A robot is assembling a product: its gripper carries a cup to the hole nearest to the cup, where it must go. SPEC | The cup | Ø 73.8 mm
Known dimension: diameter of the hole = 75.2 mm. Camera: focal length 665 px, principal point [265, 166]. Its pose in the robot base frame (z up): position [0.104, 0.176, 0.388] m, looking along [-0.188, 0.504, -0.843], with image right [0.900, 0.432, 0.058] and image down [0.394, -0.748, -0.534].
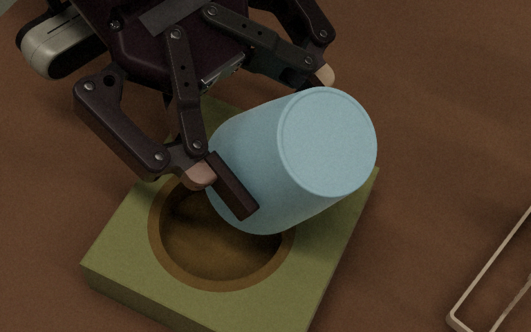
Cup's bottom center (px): [261, 172]
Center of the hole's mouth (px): [222, 221]
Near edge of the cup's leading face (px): [251, 233]
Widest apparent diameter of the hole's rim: 126 px
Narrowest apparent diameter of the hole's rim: 112 px
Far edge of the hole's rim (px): [226, 167]
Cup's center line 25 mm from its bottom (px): [278, 164]
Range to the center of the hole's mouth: 39.5 cm
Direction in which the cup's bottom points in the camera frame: [-0.38, 0.18, 0.91]
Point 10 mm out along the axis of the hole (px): [222, 213]
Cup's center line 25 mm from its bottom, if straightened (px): [263, 148]
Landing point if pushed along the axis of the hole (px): [259, 188]
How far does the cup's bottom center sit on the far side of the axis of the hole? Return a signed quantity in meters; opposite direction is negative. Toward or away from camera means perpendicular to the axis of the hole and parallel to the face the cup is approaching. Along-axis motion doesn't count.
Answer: 0.0237
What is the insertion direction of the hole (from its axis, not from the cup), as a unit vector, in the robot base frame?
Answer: [0.00, 0.00, -1.00]
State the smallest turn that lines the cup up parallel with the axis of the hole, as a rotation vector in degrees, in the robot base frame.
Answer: [-10, -26, 0]
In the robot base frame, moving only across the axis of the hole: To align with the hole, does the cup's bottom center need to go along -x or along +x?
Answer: -x
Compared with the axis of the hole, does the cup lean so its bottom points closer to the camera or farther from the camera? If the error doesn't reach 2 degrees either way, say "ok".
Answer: Farther
